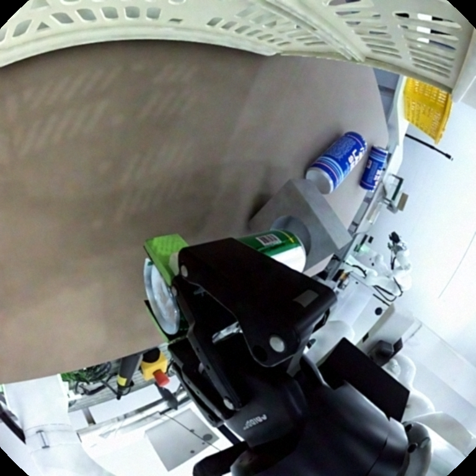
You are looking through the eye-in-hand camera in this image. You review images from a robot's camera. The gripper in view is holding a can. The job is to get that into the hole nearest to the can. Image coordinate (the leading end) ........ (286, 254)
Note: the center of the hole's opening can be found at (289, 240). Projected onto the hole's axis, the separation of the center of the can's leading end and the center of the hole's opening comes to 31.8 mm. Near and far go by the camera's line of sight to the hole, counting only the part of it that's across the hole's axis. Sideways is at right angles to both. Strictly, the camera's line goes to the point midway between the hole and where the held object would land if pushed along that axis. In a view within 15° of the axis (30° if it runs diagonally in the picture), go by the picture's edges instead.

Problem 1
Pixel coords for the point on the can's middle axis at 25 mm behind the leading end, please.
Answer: (269, 259)
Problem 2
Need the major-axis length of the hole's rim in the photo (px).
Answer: 49
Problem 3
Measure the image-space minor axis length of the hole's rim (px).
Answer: 40
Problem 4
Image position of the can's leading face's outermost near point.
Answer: (304, 246)
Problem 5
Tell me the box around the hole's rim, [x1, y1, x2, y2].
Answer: [269, 215, 311, 263]
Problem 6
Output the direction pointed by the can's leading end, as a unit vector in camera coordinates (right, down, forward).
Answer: [0.75, -0.16, 0.64]
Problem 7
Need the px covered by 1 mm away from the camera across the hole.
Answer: 0.7
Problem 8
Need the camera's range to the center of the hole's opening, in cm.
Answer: 25.4 cm
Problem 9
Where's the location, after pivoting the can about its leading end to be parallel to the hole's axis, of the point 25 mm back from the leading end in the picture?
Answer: (271, 261)
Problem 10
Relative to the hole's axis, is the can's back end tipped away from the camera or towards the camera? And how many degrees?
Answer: 2 degrees away
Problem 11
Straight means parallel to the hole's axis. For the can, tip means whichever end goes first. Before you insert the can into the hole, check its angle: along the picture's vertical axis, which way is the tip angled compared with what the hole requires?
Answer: Down
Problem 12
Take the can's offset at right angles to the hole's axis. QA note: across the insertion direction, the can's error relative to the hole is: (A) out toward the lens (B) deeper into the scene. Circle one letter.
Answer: A
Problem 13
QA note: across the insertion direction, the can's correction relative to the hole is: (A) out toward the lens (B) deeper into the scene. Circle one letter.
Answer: B
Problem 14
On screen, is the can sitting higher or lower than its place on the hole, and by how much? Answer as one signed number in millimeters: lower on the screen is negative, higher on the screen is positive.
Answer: -12 mm
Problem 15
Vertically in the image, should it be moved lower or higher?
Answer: Higher
